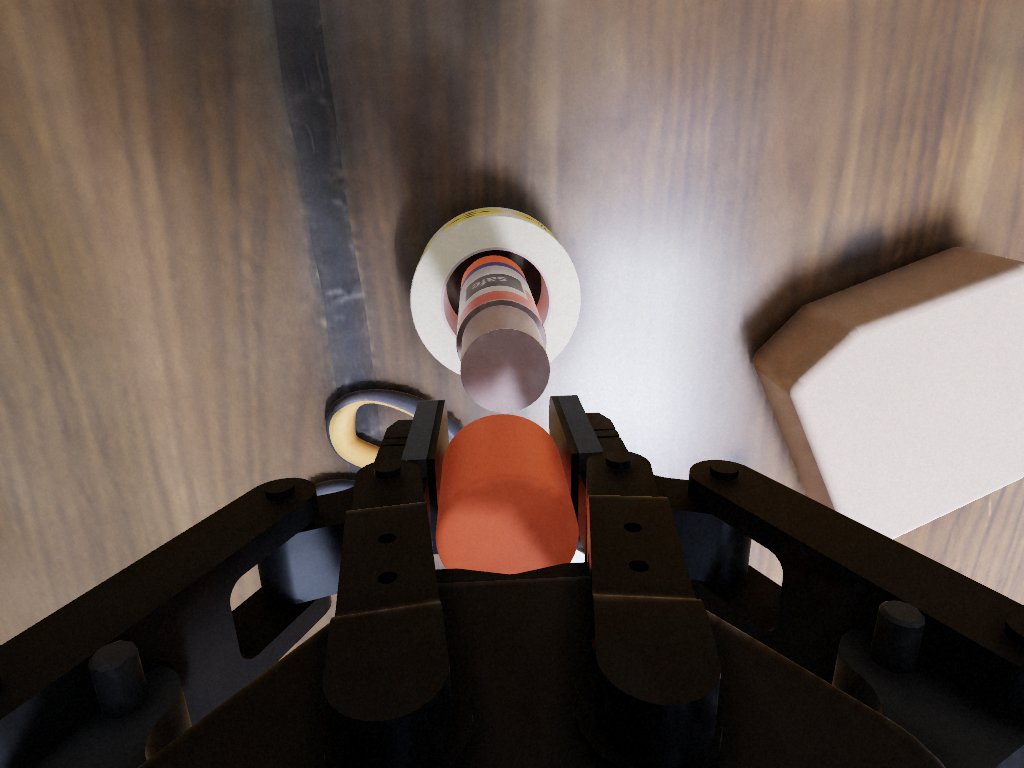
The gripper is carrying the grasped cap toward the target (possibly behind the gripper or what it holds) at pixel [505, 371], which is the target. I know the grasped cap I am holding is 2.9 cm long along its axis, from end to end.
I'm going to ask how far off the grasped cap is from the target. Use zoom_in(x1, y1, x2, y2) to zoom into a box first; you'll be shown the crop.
zoom_in(340, 250, 720, 630)
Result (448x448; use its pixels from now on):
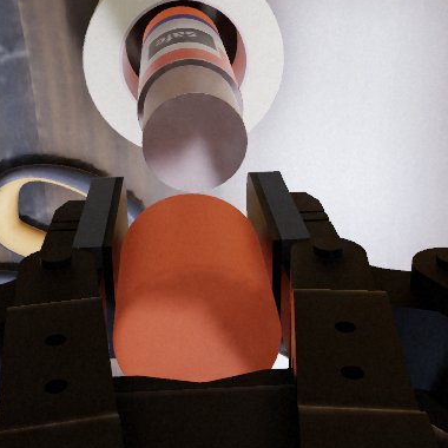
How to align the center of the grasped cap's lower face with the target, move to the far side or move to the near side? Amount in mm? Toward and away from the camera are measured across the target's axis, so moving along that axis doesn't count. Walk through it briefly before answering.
Leading end at (190, 257), target at (195, 143)
Gap along the axis ≈ 30.0 mm
Pushed straight on, it lands at (185, 193)
Its miss has a component of 48.5 px to the far side
Scale that way ≈ 4.06 px/mm
Offset = 48.5 / 4.06 = 11.9 mm
Final answer: 11.9 mm to the near side
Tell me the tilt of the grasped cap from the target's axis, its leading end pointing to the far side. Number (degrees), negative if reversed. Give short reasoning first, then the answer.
If it were straight, the grasped cap would be seen about 29° from end-on
It's seen about 27° from end-on
Its rear end leans 29 - 27 = 2° to the near side, so its leading end points to the far side
Final answer: +2
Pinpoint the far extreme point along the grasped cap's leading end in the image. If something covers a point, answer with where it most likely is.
(197, 318)
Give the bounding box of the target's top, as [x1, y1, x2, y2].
[141, 92, 248, 192]
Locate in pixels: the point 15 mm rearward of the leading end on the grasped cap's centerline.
(194, 298)
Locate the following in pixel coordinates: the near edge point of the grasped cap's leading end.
(183, 193)
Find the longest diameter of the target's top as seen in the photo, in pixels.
107
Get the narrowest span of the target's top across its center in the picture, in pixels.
99
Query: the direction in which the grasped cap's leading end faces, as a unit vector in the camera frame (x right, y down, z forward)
[-0.05, -0.34, 0.94]
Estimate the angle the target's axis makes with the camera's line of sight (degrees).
21
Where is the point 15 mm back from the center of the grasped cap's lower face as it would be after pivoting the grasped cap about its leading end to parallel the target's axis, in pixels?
(194, 300)
